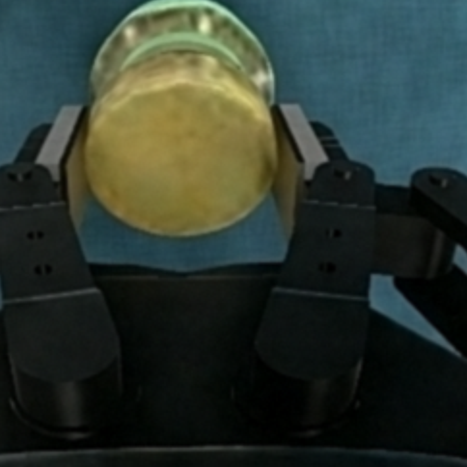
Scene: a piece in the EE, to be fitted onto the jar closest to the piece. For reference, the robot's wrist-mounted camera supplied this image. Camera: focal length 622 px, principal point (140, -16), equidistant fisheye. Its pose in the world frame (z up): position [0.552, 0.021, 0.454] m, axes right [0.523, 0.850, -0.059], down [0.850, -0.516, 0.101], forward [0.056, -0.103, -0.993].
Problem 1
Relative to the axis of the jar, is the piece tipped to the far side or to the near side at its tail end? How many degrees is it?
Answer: 15 degrees to the far side
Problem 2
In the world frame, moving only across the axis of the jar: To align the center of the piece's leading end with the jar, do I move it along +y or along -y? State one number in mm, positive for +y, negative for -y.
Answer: 0.4
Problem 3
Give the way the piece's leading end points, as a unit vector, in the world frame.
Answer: [-0.23, 0.13, -0.97]
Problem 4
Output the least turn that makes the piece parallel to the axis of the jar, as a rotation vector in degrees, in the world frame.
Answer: [-8, -13, 0]
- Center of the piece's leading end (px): (180, 132)
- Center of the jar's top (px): (182, 113)
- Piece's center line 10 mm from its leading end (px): (180, 155)
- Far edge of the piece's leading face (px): (181, 201)
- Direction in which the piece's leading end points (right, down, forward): [0.05, -0.36, 0.93]
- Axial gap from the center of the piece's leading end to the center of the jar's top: 17.0 mm
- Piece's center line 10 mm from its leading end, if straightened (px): (180, 146)
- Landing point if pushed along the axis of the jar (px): (180, 112)
